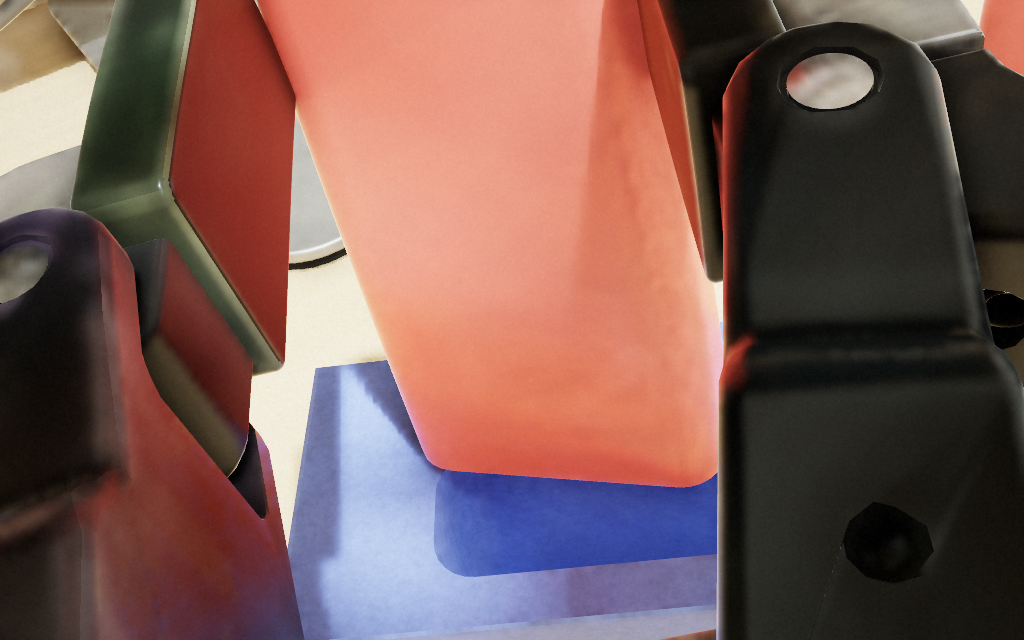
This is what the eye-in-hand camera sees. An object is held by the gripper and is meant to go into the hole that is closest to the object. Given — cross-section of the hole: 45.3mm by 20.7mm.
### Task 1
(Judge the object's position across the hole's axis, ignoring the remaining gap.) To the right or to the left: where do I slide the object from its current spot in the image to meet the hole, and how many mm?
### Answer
To the right, 1.7 mm
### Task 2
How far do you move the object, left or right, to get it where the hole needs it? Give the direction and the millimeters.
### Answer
1.7 mm right
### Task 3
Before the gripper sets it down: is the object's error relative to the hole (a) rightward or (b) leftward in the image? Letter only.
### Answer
b
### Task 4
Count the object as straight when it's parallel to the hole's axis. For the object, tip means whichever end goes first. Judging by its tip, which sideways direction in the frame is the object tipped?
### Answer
Right
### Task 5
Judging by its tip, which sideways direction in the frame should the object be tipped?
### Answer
Left
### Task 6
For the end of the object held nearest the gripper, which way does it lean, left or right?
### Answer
left
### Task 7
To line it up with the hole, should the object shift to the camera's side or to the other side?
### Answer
the camera's side
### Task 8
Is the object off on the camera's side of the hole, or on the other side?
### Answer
the other side
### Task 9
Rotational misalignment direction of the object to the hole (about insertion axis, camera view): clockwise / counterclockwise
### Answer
clockwise
